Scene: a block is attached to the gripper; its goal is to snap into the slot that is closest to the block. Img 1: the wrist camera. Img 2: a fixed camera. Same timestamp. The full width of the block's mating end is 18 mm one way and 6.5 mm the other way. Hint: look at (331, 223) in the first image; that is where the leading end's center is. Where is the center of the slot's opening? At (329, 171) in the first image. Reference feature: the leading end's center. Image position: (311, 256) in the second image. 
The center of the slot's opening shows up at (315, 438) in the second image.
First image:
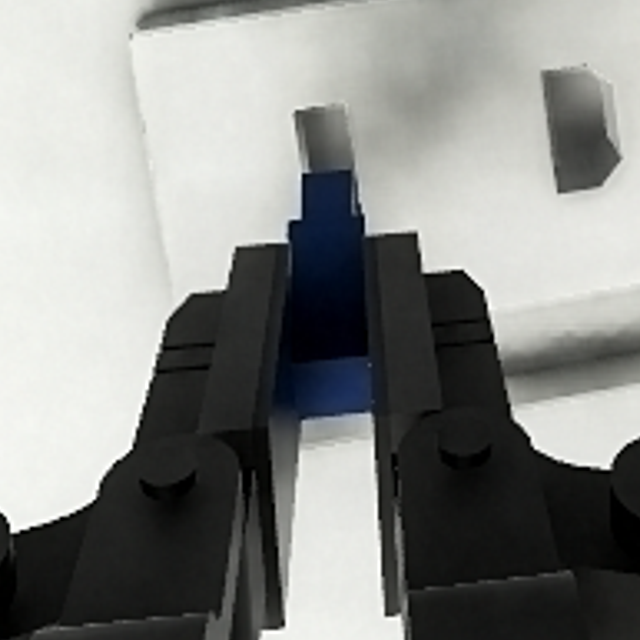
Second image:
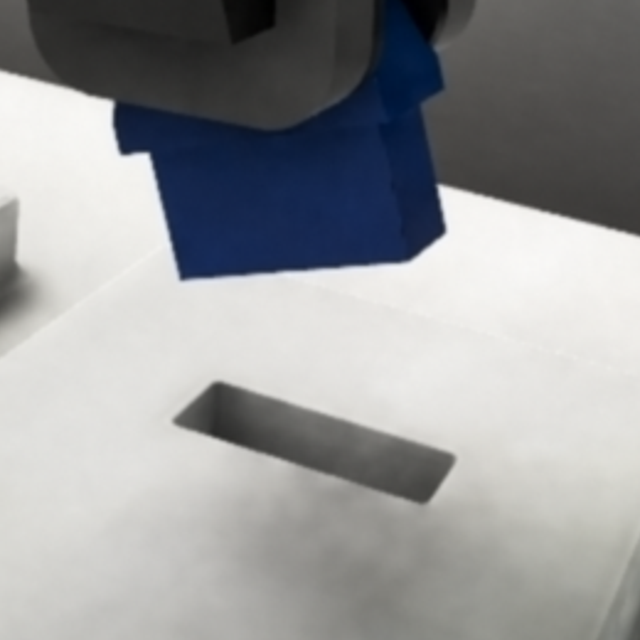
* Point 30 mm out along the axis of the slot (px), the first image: (323, 262)
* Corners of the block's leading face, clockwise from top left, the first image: (301, 173), (351, 169), (360, 270), (312, 274)
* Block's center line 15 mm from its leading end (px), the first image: (332, 312)
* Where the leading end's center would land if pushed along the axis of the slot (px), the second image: (288, 432)
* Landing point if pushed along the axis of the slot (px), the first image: (333, 184)
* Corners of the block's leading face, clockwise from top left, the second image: (179, 280), (225, 251), (447, 232), (409, 262)
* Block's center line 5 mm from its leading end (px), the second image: (296, 187)
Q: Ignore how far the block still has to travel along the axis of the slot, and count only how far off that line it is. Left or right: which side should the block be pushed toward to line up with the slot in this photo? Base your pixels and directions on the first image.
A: left
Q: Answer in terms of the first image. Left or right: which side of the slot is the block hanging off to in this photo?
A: right
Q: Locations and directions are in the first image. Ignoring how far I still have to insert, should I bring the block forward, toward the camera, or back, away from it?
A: I should bring it forward.
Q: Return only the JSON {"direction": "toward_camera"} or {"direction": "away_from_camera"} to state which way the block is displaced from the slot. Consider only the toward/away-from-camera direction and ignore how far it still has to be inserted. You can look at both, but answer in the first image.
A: {"direction": "away_from_camera"}
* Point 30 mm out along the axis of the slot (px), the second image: (370, 39)
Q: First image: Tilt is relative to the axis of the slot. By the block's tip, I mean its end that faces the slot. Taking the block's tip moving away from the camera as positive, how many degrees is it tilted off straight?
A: -21°
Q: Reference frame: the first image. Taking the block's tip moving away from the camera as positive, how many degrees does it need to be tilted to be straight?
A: 21°
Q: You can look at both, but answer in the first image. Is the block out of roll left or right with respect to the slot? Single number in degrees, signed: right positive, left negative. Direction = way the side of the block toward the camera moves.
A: 5
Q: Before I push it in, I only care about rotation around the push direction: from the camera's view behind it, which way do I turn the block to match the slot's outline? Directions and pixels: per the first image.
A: Counterclockwise
